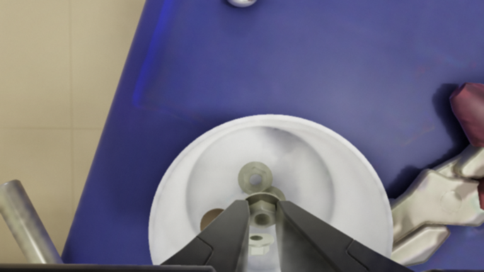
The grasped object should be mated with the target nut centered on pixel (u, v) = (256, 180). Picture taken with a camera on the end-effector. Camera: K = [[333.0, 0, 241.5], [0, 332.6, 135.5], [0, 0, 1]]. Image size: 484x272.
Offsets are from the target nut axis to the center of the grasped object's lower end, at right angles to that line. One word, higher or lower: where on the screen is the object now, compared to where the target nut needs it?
lower
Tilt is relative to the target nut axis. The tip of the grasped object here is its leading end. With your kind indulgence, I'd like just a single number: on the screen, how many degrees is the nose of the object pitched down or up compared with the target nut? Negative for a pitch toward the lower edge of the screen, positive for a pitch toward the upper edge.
+31°
